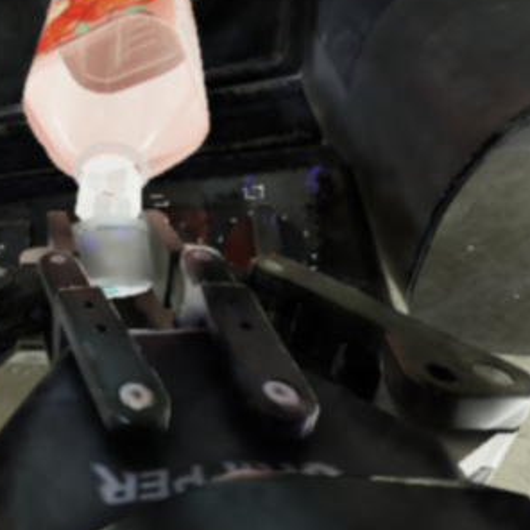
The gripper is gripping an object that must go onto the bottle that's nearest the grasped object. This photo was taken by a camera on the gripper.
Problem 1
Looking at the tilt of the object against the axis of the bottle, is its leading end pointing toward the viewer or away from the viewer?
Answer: Toward

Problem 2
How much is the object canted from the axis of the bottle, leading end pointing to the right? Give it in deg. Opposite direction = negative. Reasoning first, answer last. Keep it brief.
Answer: Leading end at (105, 230)
20 mm back along its center line: (111, 280)
If it were straight, that would be at (102, 274)
The difference has a component of 9.1 px to the right
At about 2.8 px/mm, that's 9.1 / 2.8 = 3.2 mm
Its tail end leans asin(3.2 / 20) = 9° that way, so its leading end points to the left
=> -9

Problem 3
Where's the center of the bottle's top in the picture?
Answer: (107, 211)

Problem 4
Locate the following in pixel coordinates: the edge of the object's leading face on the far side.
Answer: (102, 244)

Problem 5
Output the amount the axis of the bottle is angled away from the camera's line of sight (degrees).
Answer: 50°

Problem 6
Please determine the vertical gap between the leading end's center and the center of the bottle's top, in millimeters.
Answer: 9.4 mm

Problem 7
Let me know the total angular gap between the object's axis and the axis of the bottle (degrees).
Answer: 19°
